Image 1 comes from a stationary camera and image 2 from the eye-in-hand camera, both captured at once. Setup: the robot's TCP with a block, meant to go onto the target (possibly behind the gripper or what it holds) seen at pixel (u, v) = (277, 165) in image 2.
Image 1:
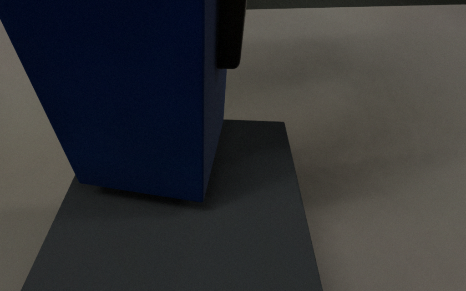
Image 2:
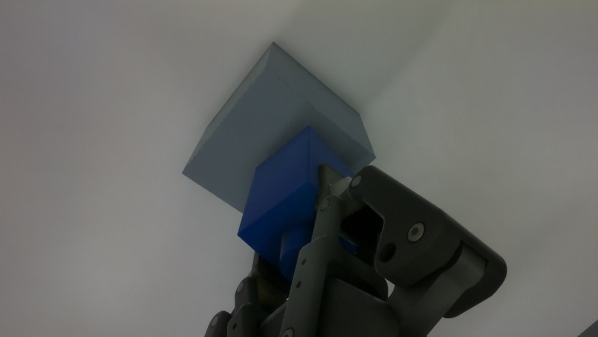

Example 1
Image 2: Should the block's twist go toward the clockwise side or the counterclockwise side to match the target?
counterclockwise

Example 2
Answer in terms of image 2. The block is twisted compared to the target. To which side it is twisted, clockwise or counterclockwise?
Clockwise

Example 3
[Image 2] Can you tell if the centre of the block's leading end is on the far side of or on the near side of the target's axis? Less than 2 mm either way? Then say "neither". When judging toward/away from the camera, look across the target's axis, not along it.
neither

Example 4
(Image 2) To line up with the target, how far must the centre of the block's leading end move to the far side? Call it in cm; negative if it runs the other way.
0.14

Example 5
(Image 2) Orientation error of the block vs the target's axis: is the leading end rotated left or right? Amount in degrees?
2° right

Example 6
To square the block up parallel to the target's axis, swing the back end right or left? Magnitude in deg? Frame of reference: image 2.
2° right

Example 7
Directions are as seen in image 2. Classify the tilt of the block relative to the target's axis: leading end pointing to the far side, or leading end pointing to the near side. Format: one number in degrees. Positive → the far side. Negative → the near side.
1

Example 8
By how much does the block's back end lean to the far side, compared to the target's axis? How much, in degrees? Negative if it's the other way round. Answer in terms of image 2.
-1

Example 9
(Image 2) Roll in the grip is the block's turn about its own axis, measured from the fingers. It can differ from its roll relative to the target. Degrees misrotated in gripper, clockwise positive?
+9°

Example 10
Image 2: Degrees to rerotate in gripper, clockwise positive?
-9°
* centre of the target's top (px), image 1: [187, 189]
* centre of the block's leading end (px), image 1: [159, 148]
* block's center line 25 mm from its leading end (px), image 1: [152, 97]
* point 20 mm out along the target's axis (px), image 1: [185, 153]
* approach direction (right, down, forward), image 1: [-0.07, 0.72, 0.69]
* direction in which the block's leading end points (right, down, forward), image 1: [-0.07, 0.70, 0.71]
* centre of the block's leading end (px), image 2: [305, 171]
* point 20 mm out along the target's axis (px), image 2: [276, 180]
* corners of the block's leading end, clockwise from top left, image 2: [255, 168], [309, 124], [355, 175], [302, 213]
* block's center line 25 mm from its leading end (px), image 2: [304, 191]
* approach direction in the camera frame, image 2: [0.00, -0.47, 0.88]
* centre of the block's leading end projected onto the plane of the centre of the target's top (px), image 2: [305, 164]
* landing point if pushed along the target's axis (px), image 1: [162, 163]

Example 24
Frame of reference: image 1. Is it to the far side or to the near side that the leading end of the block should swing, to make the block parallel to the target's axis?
near side

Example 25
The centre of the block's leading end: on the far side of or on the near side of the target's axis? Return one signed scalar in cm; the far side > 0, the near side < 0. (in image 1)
1.53

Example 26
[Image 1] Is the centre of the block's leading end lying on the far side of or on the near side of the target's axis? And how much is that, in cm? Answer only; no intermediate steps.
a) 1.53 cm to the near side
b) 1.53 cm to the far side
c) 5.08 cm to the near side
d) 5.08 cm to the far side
b
